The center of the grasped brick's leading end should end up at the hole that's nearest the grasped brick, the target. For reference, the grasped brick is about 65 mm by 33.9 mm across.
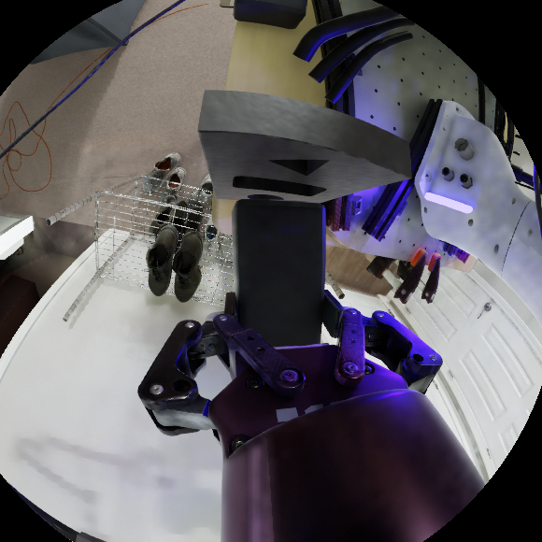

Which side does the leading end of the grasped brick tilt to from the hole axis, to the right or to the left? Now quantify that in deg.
left, 5°

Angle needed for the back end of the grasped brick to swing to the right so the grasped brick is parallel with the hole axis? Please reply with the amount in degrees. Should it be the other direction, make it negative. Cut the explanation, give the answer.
-5

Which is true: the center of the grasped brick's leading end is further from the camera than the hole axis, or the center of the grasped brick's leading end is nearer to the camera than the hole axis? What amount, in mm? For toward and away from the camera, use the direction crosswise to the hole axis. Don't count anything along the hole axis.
Can't tell exactly from this view: probably between 6 mm nearer and 7 mm further. I'd look again from closer, or from another side.

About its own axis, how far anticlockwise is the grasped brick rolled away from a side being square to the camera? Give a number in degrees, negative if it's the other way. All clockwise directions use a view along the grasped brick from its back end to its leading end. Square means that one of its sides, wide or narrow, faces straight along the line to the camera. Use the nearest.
-17

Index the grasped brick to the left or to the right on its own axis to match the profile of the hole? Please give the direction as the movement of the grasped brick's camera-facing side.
left

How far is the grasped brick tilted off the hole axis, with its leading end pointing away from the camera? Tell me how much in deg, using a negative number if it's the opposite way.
0

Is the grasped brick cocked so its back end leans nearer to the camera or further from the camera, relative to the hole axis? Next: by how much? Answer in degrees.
0°
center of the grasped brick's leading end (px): (277, 202)
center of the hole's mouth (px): (278, 186)
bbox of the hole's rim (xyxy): [232, 175, 329, 196]
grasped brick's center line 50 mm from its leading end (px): (278, 270)
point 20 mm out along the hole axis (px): (276, 212)
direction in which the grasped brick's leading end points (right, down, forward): [-0.02, -0.98, -0.20]
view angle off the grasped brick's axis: 80°
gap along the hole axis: 13 mm
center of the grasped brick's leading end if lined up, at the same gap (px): (276, 203)
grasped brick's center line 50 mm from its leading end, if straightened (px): (272, 270)
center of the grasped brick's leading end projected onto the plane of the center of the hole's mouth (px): (278, 185)
